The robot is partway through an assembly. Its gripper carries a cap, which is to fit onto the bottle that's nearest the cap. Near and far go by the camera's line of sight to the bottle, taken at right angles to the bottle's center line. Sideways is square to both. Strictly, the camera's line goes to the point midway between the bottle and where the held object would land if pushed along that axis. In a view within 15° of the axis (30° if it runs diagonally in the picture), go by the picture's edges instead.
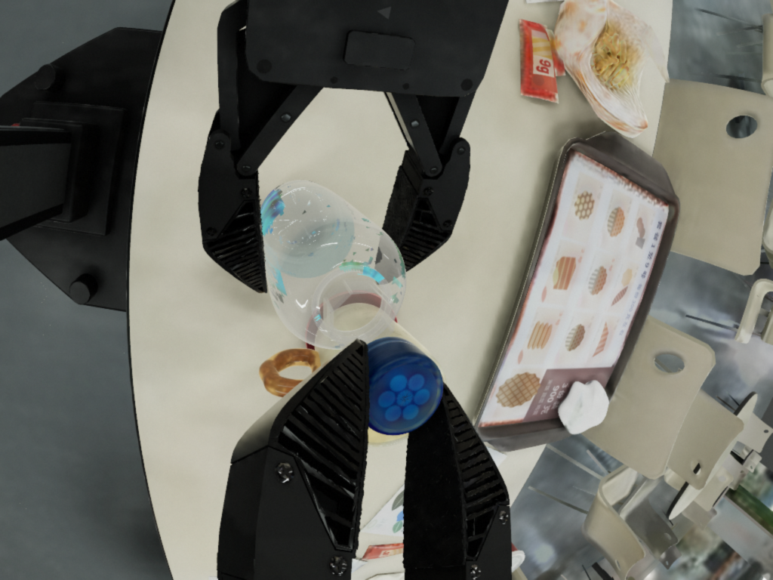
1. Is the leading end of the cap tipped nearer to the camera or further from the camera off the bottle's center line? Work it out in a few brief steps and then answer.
Leading end at (385, 377)
10 mm back along its center line: (396, 389)
If it were straight, that would be at (394, 392)
The difference has a component of 1.9 px nearer to the camera
At about 2.22 px/mm, that's 1.9 / 2.22 = 0.9 mm
Its back end leans asin(0.9 / 10) = 5° that way, so its leading end points further from the camera
=> Further
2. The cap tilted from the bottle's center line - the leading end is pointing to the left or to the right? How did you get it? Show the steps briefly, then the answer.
Leading end at (385, 377)
10 mm back along its center line: (396, 389)
If it were straight, that would be at (394, 392)
The difference has a component of 3.4 px to the right
At about 2.97 px/mm, that's 3.4 / 2.97 = 1.1 mm
Its back end leans asin(1.1 / 10) = 6° that way, so its leading end points to the left
=> Left
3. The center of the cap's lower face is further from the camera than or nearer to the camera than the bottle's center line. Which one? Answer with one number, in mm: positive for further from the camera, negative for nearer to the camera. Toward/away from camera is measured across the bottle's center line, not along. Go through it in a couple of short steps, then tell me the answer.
Leading end at (385, 377), bottle at (363, 321)
Gap along the axis ≈ 9.5 mm
Pushed straight on, it lands at (377, 363)
Its miss has a component of 43.2 px further from the camera
Scale that way ≈ 2.29 px/mm
Offset = 43.2 / 2.29 = 18.9 mm
=> 18.9
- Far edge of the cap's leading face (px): (404, 405)
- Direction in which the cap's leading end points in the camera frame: [-0.38, -0.22, 0.90]
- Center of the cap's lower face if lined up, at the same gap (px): (371, 333)
